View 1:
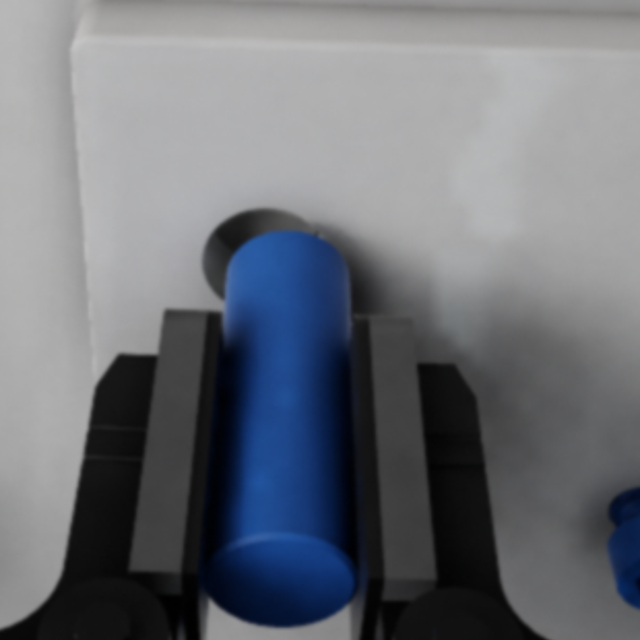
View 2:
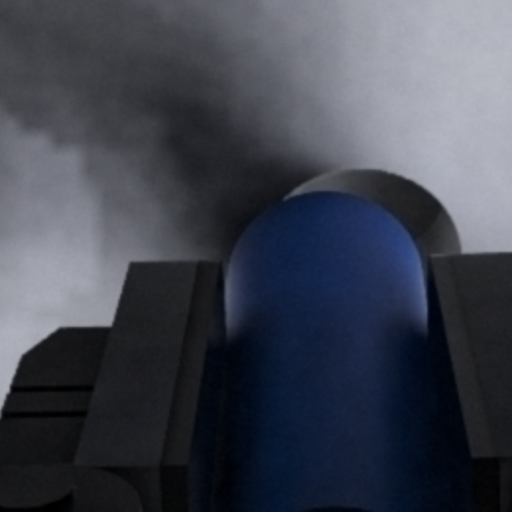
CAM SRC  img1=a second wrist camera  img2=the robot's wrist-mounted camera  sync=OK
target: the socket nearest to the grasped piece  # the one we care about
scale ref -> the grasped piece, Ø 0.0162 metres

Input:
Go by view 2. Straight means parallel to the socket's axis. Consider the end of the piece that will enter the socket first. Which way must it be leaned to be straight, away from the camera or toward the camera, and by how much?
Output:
Toward the camera, 6.8°
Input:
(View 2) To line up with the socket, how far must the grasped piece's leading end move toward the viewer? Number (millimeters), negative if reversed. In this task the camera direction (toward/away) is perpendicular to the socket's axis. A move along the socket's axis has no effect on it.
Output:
0.1
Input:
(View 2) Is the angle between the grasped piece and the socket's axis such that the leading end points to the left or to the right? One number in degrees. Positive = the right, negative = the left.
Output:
-0.6
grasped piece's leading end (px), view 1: [288, 276]
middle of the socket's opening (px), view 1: [266, 263]
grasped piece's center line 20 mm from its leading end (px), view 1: [285, 384]
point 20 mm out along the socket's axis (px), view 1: [263, 354]
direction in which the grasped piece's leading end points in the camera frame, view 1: [0.02, -0.67, 0.74]
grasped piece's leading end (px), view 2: [325, 279]
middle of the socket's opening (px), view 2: [359, 258]
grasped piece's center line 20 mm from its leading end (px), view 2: [328, 396]
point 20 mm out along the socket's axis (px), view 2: [365, 398]
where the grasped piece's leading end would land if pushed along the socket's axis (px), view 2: [324, 260]
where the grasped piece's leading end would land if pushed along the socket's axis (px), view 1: [288, 263]
